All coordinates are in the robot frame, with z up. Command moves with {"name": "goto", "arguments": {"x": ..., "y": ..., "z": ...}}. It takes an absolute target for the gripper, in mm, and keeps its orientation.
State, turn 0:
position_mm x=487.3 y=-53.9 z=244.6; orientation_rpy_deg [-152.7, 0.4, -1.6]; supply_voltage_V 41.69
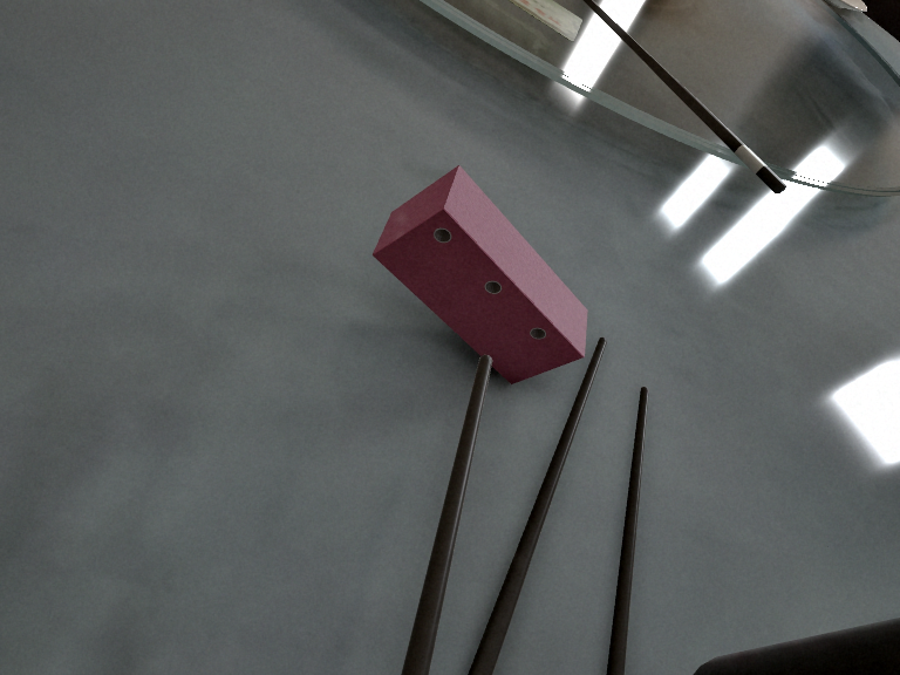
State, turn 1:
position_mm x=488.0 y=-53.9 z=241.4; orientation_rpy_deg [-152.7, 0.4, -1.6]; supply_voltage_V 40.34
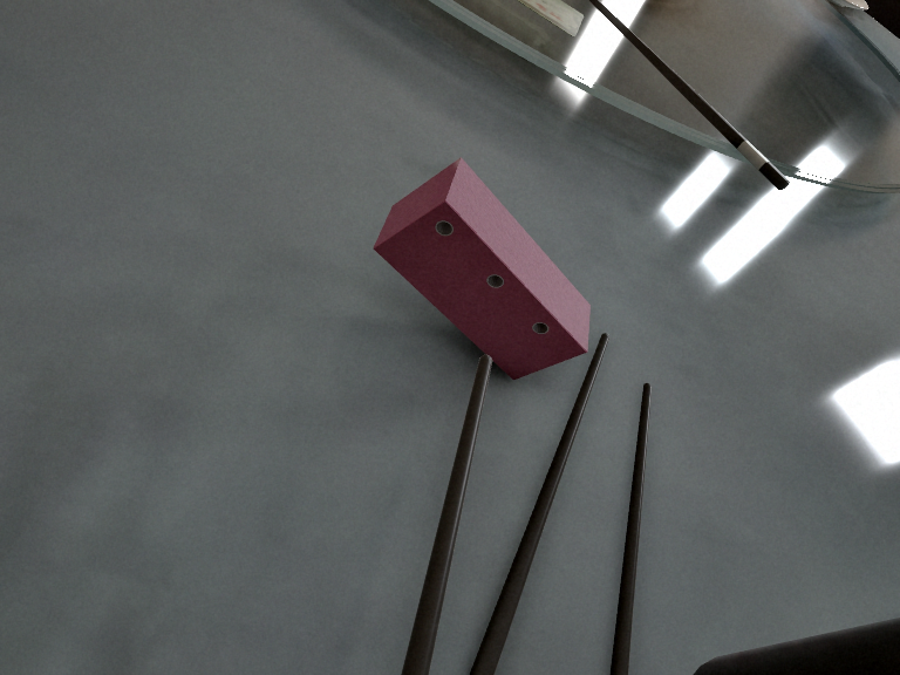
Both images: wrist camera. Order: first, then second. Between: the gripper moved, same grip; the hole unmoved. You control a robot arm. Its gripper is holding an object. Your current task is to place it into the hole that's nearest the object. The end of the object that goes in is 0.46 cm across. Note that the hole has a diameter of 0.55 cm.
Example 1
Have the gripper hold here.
{"name": "goto", "arguments": {"x": 488.0, "y": -53.9, "z": 241.4}}
